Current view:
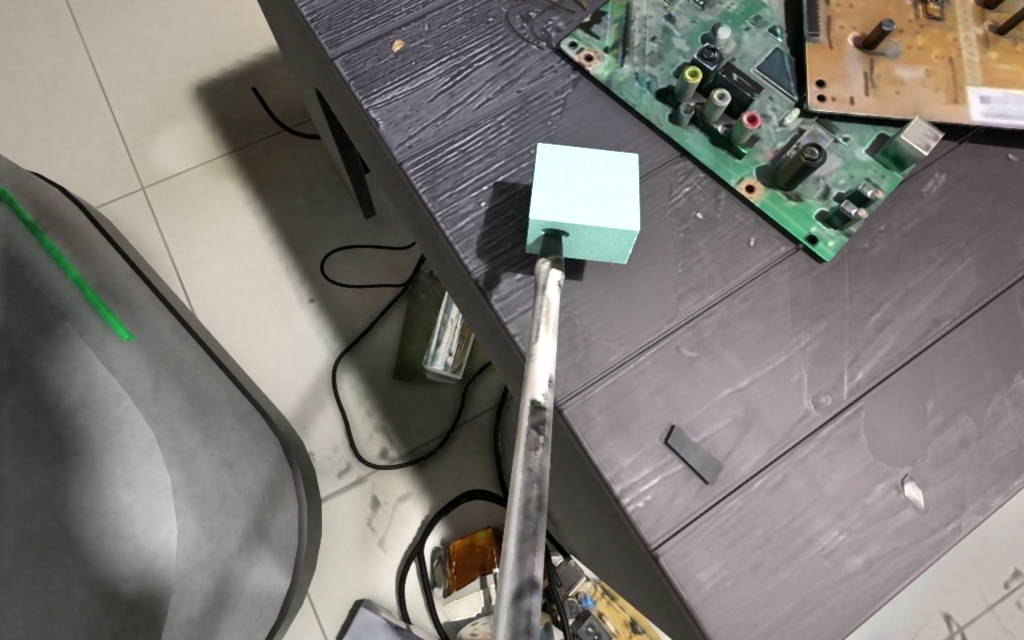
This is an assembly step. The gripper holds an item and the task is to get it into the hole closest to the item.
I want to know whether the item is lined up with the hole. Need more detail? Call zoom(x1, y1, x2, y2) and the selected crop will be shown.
zoom(510, 200, 610, 300)
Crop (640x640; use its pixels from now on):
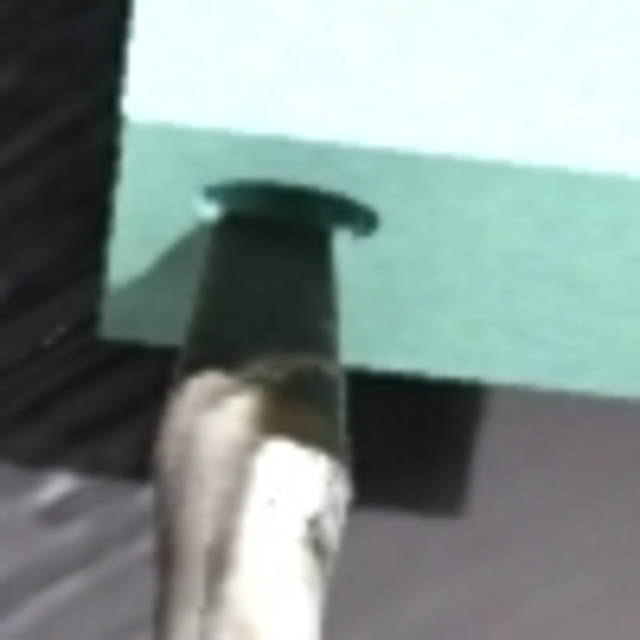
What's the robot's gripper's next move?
Tilt the item's tail end 22.0 degrees farther from the camera, pivoting on its leading end. Shift the item 0.6 mm right. Then push it straight in.
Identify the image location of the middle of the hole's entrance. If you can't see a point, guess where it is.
(286, 212)
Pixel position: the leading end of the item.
(274, 223)
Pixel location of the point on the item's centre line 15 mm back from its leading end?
(260, 372)
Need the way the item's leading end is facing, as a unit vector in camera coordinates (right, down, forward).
[0.11, -0.61, 0.79]
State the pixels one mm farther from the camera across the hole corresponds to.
12.6
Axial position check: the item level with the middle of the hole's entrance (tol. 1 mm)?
yes
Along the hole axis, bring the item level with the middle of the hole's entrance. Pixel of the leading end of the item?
(275, 209)
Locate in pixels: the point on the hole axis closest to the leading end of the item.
(285, 225)
